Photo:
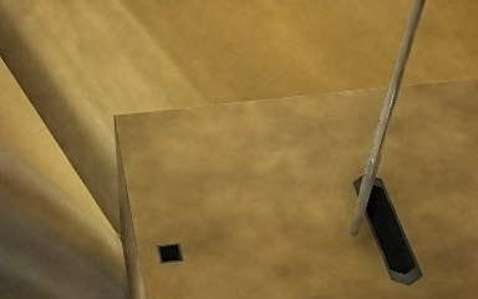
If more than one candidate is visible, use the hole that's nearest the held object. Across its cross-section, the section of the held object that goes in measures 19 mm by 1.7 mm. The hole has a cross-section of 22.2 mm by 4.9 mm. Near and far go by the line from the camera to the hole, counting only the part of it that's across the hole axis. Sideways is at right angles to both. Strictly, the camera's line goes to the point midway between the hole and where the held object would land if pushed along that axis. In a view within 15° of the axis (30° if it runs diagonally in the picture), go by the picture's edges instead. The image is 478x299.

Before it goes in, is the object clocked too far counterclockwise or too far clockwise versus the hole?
clockwise

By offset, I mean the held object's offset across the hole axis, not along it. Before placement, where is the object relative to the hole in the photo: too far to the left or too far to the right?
It's too far to the left.

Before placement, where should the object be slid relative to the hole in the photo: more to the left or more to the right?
It should be slid more to the right.

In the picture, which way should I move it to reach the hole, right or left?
right

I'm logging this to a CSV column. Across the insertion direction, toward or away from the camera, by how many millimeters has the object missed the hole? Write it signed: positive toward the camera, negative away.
-3.2

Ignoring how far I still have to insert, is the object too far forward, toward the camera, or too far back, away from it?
It's too far back.
